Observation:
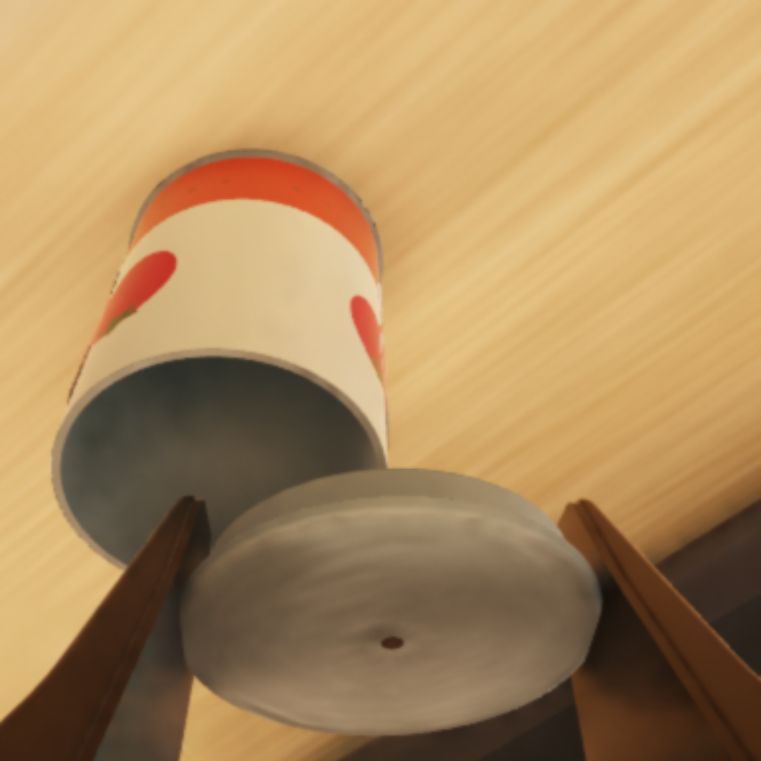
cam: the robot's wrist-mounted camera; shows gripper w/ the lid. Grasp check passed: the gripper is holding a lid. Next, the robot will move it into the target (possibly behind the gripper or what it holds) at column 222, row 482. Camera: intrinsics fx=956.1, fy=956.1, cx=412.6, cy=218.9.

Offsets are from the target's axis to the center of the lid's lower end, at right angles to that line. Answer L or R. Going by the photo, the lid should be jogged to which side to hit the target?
L
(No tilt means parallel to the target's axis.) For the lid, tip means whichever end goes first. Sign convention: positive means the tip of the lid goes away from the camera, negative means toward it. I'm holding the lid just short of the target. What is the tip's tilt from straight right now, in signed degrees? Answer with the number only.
-9
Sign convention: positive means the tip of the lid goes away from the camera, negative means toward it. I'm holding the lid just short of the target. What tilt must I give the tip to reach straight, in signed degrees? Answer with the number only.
9
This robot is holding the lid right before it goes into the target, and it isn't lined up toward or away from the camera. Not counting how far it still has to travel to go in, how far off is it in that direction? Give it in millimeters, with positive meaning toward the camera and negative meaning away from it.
+6.2 mm
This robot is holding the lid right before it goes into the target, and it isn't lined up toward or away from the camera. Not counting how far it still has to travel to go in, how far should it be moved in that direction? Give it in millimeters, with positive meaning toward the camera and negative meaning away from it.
-6.2 mm
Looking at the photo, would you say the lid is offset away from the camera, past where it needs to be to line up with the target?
No
